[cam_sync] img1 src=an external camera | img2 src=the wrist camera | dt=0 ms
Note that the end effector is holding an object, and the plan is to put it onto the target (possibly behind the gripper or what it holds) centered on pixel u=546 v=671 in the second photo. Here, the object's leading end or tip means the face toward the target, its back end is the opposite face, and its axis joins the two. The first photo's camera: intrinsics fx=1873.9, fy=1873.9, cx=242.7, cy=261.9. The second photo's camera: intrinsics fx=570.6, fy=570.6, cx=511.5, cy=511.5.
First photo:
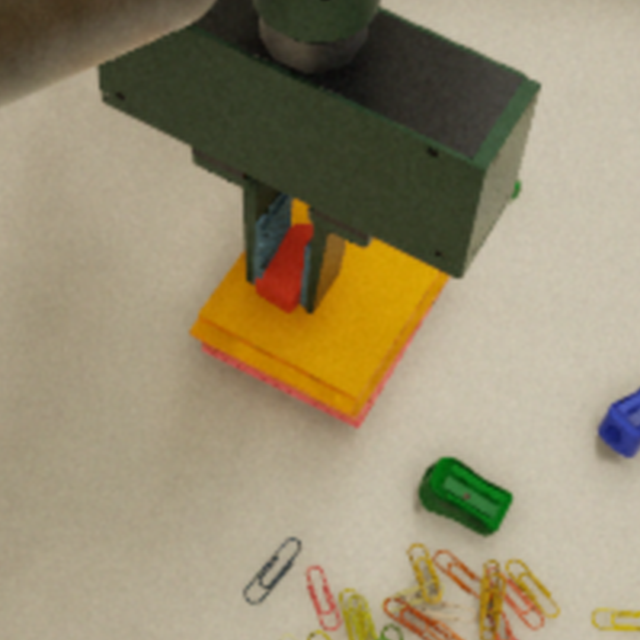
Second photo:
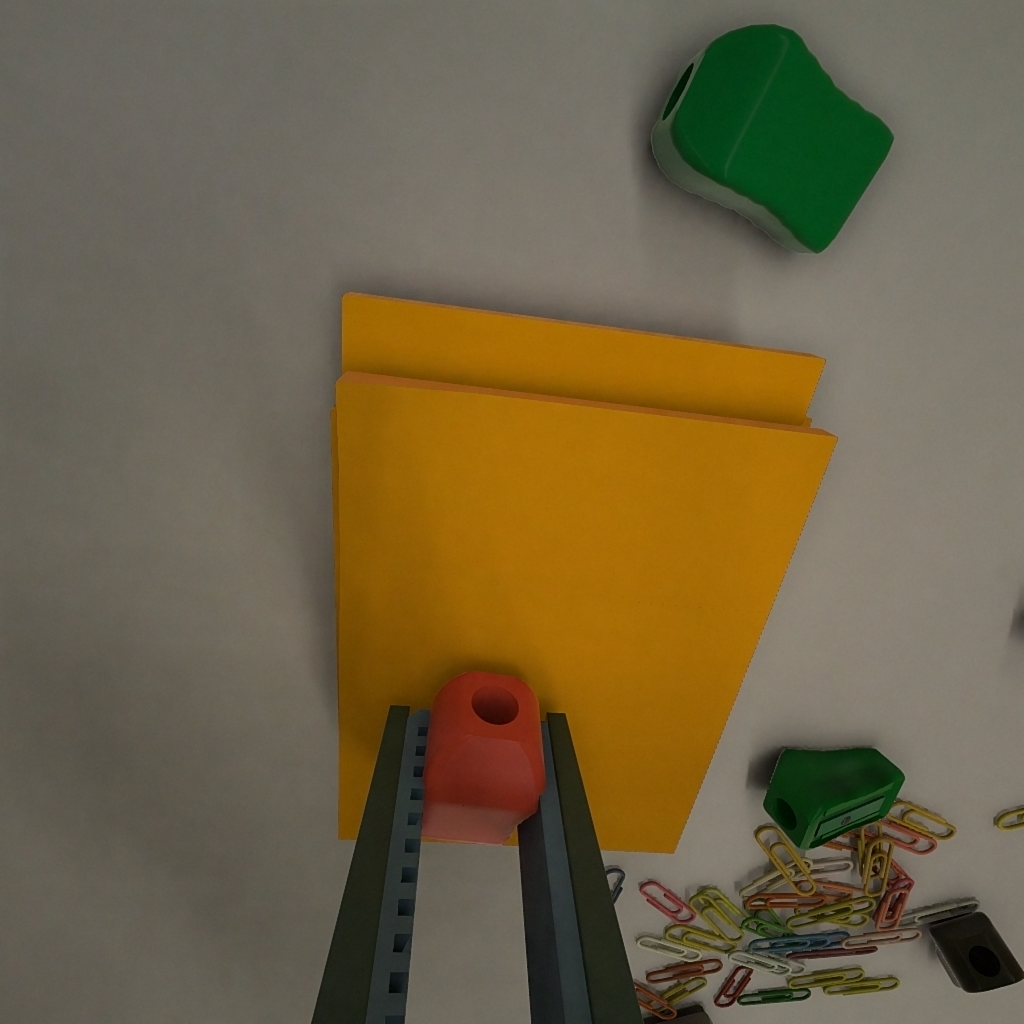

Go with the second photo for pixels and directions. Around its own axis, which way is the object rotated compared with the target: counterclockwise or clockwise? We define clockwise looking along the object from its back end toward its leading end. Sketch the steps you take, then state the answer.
Across its leading end, its midline runs from x=424, y=731 to x=524, y=744
Matched to the target, that would run from x=424, y=734 to x=525, y=741
So it's rolled about 6° clockwise
So: clockwise
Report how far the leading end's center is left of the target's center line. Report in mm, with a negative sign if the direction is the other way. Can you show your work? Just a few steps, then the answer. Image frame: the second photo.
Leading end at x=475, y=738, target at x=546, y=671
Gap along the axis ≈ 3.6 mm
Pushed straight on, it lands at x=475, y=723
Its miss has a component of 73.2 px left
Scale that way ≈ 5.25 px/mm
Offset = 73.2 / 5.25 = 13.9 mm
So: 13.9
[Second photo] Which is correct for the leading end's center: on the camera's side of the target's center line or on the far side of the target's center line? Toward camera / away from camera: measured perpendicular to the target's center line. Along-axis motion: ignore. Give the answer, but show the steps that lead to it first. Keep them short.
The second photo: leading end at x=475, y=738, target at x=546, y=671
The first photo: leading end at x=296, y=274, target at x=337, y=266
Let g be the gap along the axis, d the offset away from the second photo's camera, and s the offset to the right in the second photo
s ≈ -13.9 mm
In the second photo it looks 10.4 mm out along the axis: 0.67 g + 0.74 d + 0.07 s = 10.4
In the first photo it looks -4.6 mm out along the axis: 0.53 g - 0.81 d - 0.23 s = -4.6
Solving: g = 3.7 mm, d = 12.0 mm
So: far side
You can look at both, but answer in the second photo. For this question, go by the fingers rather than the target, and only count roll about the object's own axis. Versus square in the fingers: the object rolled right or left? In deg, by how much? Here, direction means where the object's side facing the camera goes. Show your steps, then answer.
Across its leading end, its midline runs from x=424, y=731 to x=524, y=744
Square in the fingers, that would run from x=424, y=735 to x=525, y=741
So it's rolled about 6° right
So: right, 6°
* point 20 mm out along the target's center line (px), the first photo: x=339, y=240
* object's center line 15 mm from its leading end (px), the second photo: x=473, y=814
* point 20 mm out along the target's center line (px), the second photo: x=558, y=760
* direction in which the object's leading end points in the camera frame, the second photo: [-0.03, -0.50, 0.86]
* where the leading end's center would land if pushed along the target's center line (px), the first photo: x=296, y=278
